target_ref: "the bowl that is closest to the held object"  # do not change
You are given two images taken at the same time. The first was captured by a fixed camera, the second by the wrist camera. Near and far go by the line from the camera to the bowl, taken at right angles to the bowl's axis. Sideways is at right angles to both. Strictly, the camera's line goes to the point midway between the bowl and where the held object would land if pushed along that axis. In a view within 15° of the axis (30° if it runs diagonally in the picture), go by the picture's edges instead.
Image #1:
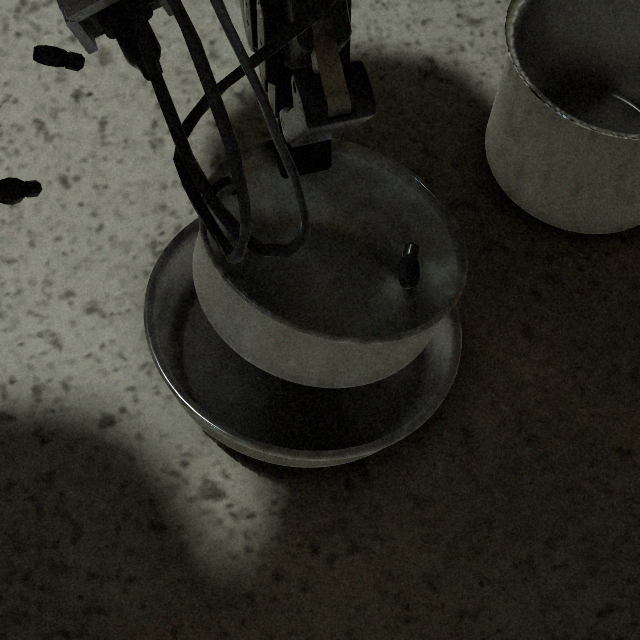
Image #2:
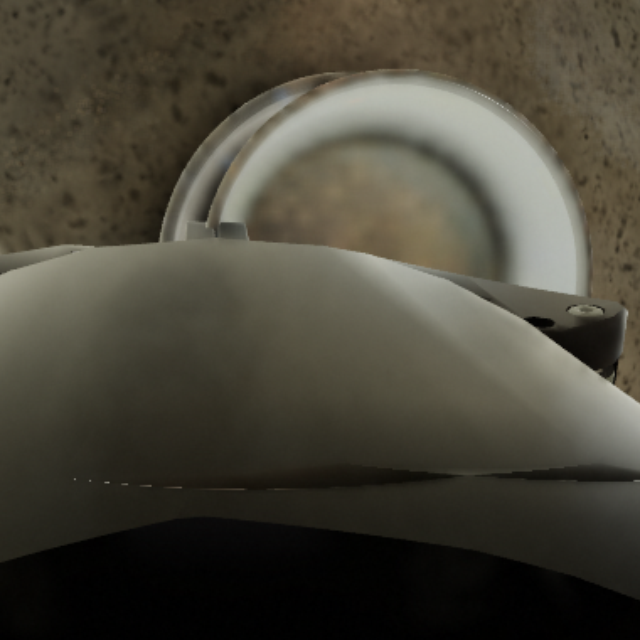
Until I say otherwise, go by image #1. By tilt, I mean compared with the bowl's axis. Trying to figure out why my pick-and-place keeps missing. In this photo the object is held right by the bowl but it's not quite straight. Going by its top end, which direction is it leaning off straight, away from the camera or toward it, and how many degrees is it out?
Away from the camera, 8°

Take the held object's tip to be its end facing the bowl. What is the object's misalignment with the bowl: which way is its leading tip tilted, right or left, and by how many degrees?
Left, 5 degrees

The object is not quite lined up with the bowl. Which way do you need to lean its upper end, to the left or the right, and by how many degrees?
To the left, 5°
